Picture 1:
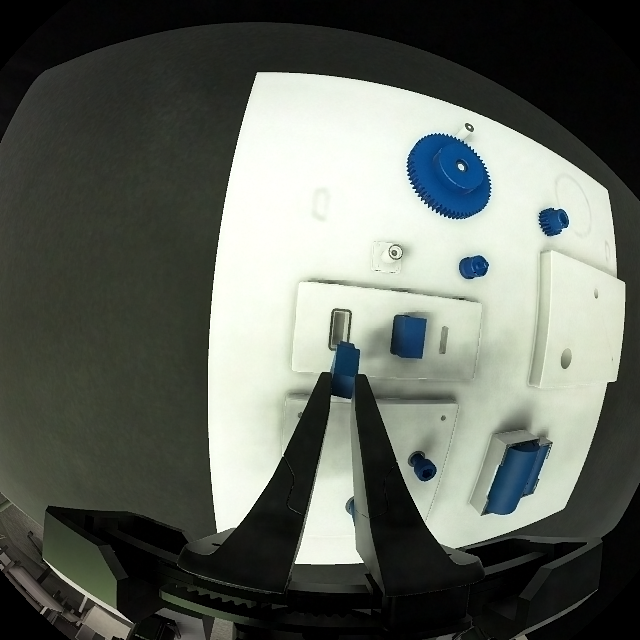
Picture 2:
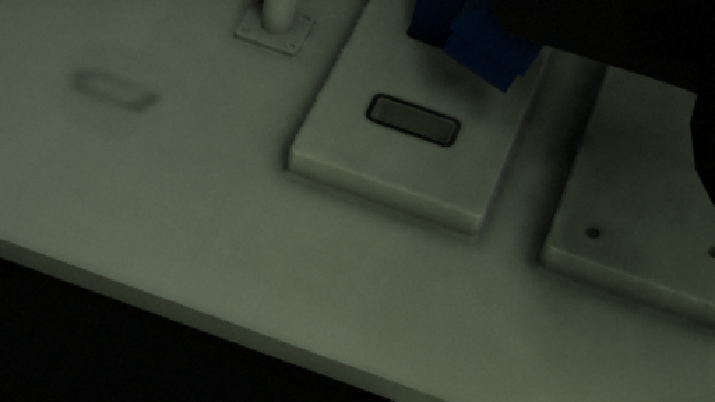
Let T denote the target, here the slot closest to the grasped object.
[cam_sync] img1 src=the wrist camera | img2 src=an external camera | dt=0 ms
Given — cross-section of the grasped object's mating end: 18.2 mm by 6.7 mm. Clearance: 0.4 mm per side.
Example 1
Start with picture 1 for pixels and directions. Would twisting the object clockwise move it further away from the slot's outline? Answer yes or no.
Yes
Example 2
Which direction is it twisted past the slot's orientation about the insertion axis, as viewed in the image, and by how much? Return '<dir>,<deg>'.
clockwise,8
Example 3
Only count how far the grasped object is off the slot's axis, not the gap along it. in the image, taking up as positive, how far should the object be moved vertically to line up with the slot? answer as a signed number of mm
+11.8 mm
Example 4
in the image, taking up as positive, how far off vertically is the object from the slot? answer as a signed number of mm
-11.8 mm
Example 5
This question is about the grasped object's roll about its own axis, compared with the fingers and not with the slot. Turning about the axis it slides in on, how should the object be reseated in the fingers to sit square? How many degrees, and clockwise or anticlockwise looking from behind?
10 degrees anticlockwise
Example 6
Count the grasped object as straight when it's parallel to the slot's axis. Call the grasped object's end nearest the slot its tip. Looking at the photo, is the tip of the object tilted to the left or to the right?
To the right.
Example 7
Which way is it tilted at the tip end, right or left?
right
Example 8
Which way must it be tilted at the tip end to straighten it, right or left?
left
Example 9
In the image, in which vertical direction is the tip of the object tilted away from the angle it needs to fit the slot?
Up
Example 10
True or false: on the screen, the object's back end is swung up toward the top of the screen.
False
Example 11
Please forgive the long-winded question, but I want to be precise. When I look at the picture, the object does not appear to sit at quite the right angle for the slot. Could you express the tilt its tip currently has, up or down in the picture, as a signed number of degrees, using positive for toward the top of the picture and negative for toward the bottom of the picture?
+12°
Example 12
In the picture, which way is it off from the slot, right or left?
left
